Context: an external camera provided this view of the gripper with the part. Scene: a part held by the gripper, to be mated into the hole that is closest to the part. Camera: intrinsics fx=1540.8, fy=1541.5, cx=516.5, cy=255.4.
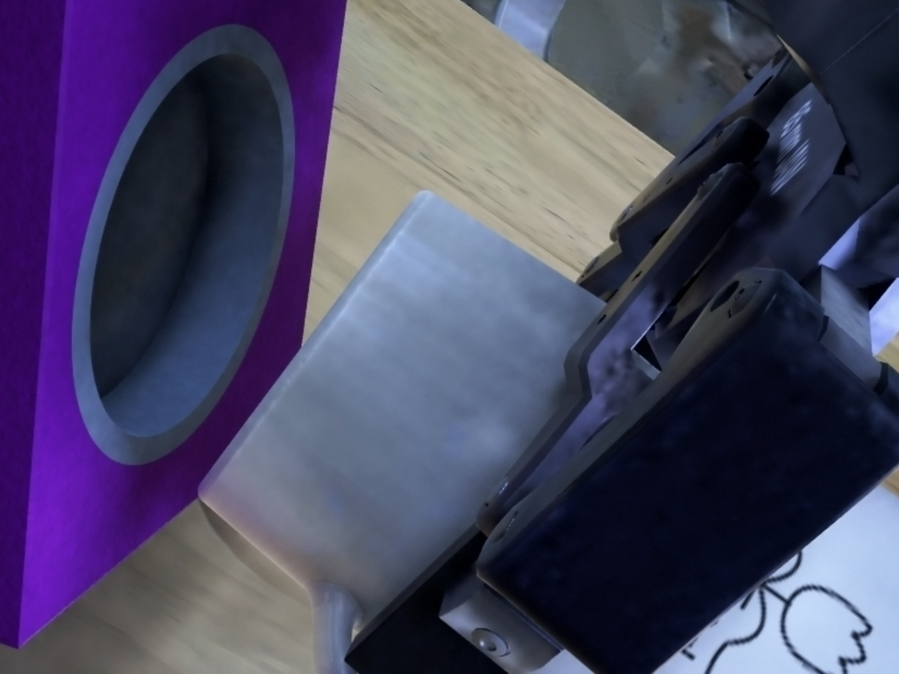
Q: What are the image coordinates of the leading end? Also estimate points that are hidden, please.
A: (309, 337)
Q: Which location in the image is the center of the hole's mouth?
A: (197, 246)
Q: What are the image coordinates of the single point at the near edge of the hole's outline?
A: (106, 218)
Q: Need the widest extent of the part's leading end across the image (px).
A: 382 px
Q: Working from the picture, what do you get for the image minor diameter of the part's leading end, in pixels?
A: 3 px
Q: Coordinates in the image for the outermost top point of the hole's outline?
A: (250, 58)
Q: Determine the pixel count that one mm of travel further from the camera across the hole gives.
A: 2.3
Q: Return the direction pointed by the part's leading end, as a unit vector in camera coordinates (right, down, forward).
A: [-0.80, -0.60, -0.07]
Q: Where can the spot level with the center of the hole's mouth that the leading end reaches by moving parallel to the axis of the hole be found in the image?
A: (177, 300)
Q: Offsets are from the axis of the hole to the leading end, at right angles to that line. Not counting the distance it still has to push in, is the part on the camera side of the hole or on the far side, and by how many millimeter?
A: On the camera side, 2.0 mm.
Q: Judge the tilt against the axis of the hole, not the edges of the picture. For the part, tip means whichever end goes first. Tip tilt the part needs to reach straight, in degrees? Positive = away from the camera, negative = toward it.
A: +19.0°
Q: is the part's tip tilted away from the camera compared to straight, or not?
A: no
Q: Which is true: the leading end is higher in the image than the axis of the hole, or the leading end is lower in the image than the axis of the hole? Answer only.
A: Lower
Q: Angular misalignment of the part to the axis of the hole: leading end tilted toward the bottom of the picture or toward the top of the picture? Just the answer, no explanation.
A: Up
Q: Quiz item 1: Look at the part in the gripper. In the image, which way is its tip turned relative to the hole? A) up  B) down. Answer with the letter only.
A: A
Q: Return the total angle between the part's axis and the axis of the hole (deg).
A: 28.2 deg
